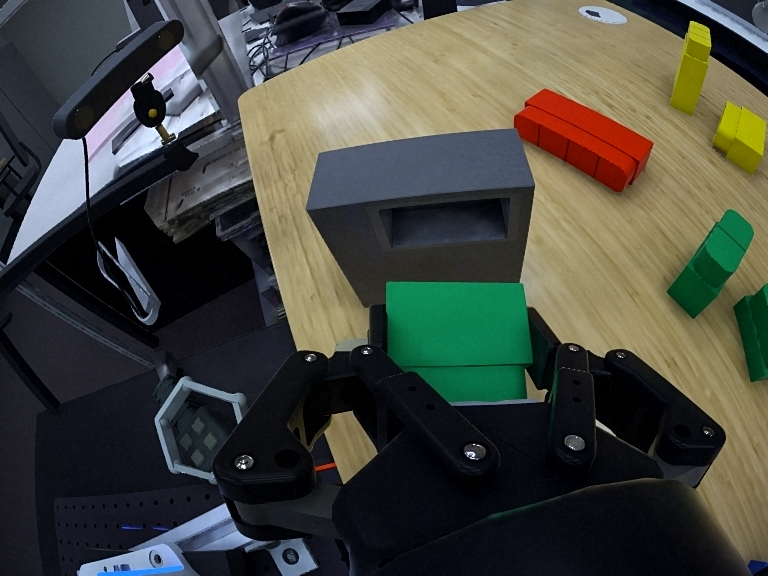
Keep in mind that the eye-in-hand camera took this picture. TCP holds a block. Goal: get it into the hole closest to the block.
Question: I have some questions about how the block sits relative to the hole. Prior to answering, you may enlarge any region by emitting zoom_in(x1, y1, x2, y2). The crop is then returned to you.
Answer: zoom_in(290, 130, 590, 430)
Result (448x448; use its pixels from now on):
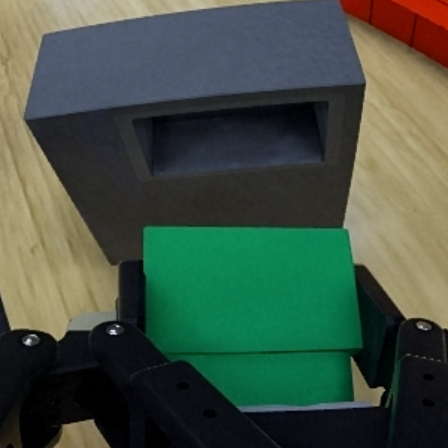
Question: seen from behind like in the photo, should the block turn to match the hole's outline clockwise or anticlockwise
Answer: anticlockwise
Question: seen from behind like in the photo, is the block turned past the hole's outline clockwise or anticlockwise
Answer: clockwise
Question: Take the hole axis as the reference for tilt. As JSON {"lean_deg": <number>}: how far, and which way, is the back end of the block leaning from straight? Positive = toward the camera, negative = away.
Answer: {"lean_deg": -4}
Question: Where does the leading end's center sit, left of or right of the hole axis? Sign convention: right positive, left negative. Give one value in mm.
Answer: +0.2
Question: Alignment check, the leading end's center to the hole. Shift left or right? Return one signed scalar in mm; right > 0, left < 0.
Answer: -0.2
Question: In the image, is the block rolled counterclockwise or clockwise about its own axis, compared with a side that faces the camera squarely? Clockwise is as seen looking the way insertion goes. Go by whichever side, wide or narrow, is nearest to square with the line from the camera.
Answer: clockwise
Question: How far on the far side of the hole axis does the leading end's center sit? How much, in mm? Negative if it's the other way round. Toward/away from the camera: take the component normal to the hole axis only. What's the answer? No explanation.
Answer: +9.3
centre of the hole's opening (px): (233, 140)
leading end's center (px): (241, 248)
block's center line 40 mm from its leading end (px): (248, 372)
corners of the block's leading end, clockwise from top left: (143, 226), (349, 228), (319, 267), (142, 266)
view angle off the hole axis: 51°
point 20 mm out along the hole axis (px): (237, 188)
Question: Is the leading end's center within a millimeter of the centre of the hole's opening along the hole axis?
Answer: no
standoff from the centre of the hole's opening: 37.0 mm
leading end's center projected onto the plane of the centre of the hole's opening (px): (235, 157)
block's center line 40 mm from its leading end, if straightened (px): (246, 370)
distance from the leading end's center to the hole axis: 9.3 mm
